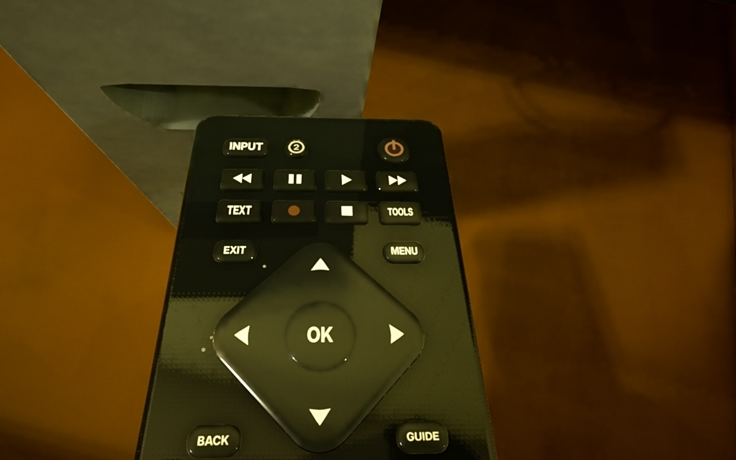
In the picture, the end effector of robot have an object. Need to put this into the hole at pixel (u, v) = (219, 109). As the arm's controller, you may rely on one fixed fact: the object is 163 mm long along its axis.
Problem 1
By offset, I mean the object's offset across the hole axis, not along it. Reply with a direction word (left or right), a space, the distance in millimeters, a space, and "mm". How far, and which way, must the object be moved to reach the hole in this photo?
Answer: left 26.3 mm

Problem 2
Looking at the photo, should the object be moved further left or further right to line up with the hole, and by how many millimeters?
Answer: Further left, 26.3 mm

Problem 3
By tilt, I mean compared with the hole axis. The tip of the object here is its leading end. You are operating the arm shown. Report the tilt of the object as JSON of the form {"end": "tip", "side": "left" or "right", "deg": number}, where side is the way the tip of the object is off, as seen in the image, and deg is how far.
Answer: {"end": "tip", "side": "right", "deg": 1.8}

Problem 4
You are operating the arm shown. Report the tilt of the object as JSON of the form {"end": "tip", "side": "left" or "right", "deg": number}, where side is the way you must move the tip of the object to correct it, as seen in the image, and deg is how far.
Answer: {"end": "tip", "side": "left", "deg": 1.8}

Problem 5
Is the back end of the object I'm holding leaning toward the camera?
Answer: Yes.

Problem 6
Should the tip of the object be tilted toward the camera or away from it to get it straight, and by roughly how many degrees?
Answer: Toward the camera, 12.4°

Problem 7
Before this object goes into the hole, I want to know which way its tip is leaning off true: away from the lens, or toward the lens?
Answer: Away from the lens

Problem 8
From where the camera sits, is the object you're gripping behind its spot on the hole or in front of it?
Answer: In front

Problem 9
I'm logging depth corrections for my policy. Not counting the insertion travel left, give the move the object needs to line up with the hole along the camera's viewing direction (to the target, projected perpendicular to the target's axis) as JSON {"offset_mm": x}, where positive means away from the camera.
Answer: {"offset_mm": 16.1}
